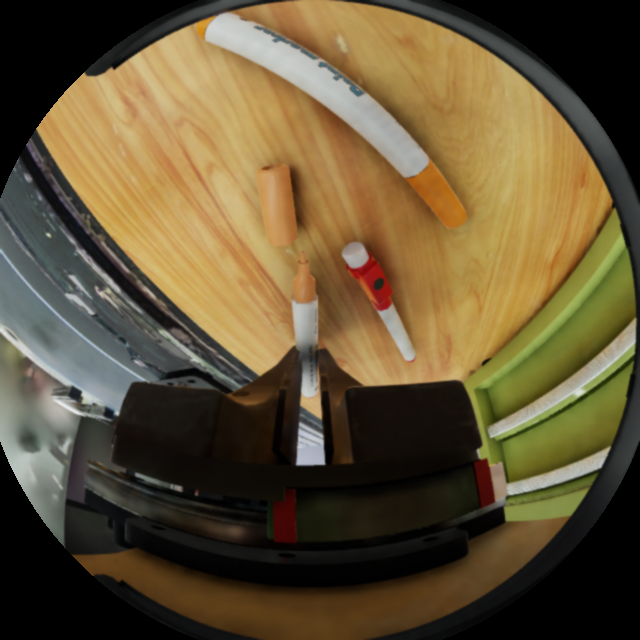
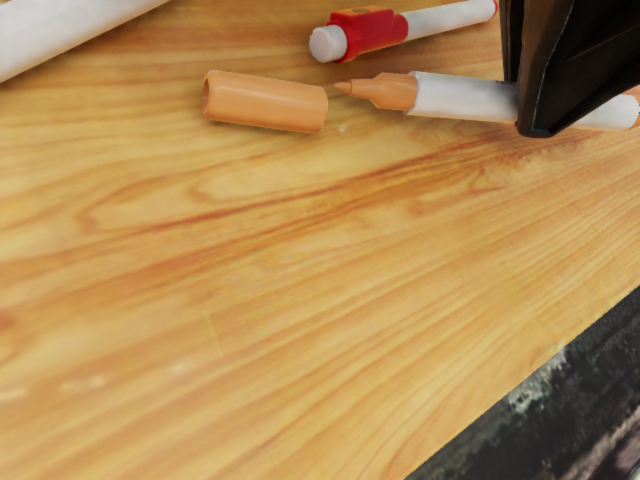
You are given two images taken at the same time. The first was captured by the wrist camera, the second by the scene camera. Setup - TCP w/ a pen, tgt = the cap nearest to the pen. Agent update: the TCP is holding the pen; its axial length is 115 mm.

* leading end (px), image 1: [302, 251]
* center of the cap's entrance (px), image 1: [282, 238]
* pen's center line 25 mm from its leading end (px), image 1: [304, 298]
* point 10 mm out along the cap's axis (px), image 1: [286, 257]
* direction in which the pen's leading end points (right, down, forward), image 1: [0.01, -0.74, -0.68]
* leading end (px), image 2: [333, 85]
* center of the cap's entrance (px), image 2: [318, 110]
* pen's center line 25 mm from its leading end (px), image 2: [411, 93]
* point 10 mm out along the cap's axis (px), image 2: [349, 115]
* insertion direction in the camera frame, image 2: [-0.90, -0.01, -0.44]
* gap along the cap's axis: 5.5 mm
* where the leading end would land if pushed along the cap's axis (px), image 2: [316, 82]
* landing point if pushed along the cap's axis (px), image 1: [301, 240]
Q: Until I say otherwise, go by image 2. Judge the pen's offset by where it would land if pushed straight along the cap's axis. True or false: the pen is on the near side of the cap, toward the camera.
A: False
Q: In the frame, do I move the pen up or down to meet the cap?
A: down
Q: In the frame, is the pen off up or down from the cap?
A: up
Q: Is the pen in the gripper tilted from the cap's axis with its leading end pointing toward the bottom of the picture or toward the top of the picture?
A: down
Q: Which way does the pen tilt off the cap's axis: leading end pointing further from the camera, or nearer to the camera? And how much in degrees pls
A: 8° further
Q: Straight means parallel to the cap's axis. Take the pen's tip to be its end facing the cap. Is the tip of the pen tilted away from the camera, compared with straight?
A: Yes
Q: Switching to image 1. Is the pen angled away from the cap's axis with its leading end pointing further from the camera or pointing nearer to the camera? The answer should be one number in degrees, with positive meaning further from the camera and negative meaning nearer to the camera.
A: 7
